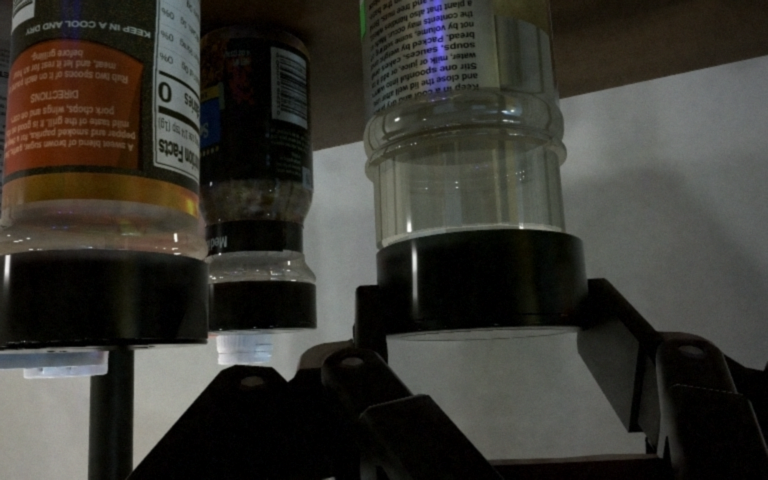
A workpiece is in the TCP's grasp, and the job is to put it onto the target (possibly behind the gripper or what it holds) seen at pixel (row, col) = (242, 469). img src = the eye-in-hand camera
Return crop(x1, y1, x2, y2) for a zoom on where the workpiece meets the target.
crop(290, 90, 620, 420)
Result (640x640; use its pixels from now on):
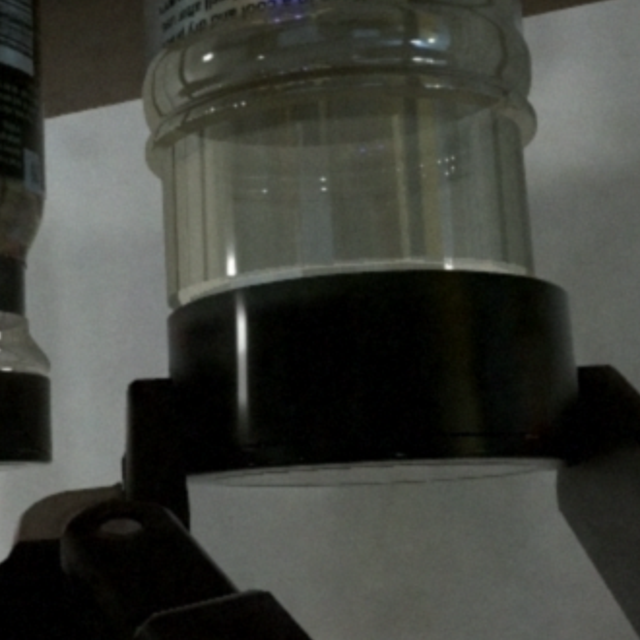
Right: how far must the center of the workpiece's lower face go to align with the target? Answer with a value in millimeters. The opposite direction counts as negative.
-1.9
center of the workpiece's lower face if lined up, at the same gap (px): (349, 316)
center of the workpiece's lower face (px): (363, 313)
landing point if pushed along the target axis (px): (362, 291)
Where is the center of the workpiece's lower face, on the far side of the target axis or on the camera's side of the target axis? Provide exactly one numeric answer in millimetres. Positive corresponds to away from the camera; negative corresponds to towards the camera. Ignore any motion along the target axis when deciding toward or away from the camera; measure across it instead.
-2.2
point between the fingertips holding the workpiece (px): (365, 432)
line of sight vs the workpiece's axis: 80 degrees
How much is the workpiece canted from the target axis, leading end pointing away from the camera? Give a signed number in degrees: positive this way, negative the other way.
+2
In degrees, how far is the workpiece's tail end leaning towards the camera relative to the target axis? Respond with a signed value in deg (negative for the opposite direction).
+2
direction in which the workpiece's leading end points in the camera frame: [-0.03, -0.98, 0.21]
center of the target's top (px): (348, 295)
